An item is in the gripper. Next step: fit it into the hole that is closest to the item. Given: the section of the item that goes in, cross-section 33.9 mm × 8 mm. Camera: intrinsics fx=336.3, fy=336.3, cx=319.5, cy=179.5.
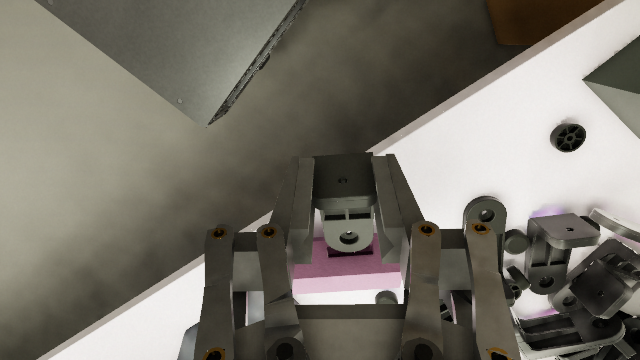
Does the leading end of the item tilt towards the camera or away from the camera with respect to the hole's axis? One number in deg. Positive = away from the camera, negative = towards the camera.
-13.9
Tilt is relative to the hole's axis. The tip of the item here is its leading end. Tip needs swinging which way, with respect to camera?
Away from the camera.
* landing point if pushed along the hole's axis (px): [350, 250]
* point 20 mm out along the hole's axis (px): [348, 238]
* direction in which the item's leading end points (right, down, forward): [0.11, 0.77, 0.63]
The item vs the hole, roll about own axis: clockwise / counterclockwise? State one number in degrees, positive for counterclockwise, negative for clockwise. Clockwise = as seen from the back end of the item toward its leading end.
-1.9
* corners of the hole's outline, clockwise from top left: [326, 246], [372, 243], [374, 254], [326, 257]
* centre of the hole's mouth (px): [350, 250]
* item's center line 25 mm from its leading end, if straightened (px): [348, 232]
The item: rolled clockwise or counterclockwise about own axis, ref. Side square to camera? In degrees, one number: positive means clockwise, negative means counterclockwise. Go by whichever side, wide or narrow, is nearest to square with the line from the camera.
1.7
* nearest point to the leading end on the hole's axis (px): [349, 248]
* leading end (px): [350, 248]
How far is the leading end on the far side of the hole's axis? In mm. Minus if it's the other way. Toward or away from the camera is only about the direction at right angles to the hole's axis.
0
